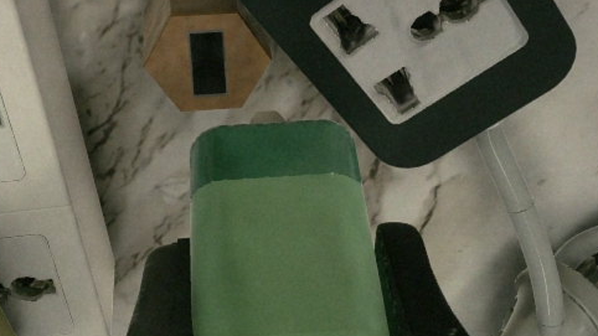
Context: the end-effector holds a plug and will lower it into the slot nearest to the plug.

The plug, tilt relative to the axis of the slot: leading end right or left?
Right
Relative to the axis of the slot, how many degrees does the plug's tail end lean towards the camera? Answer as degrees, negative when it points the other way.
-7
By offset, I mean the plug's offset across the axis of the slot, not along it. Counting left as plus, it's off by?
-9.9 mm
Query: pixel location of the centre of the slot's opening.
(208,64)
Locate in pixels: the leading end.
(267,138)
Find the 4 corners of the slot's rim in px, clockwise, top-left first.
(188,33), (222,31), (226,93), (193,95)
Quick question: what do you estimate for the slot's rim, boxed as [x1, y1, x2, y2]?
[188, 31, 226, 95]
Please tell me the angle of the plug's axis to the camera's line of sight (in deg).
44
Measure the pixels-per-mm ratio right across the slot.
4.8
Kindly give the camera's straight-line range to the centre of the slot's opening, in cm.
19.8 cm
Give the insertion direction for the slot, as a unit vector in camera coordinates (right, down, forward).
[-0.11, -0.65, 0.75]
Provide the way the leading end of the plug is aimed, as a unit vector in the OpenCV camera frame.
[-0.09, -0.75, 0.66]
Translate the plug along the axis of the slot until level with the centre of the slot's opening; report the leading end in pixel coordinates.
(255,59)
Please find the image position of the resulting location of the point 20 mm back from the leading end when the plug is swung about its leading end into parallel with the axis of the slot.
(277,207)
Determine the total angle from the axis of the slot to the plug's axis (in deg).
8
